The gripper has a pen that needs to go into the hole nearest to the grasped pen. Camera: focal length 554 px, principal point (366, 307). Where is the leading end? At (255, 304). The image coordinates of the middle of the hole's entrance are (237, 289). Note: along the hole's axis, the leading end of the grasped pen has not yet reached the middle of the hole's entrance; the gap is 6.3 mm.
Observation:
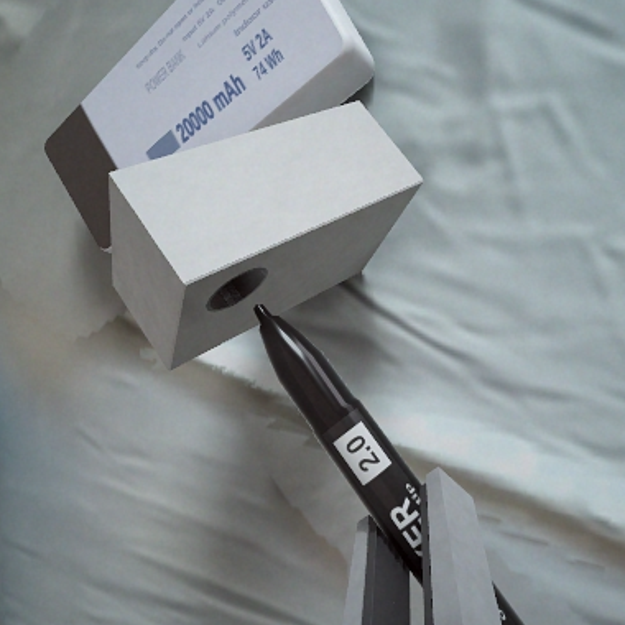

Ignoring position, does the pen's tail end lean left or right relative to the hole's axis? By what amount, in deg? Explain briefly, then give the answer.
Leading end at (255, 304)
50 mm back along its center line: (364, 454)
If it were straight, that would be at (362, 456)
The difference has a component of 2.5 px right
At about 3.91 px/mm, that's 2.5 / 3.91 = 0.6 mm
Its tail end leans asin(0.6 / 50) = 1° that way, so its leading end points left
Final answer: 1° right

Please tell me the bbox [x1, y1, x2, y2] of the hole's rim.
[209, 269, 264, 309]

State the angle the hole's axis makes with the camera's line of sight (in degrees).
70

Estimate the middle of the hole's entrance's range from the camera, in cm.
15.8 cm

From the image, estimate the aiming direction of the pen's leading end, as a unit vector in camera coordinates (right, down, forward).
[-0.60, -0.78, 0.18]

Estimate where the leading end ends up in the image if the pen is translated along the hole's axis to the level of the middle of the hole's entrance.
(242, 286)
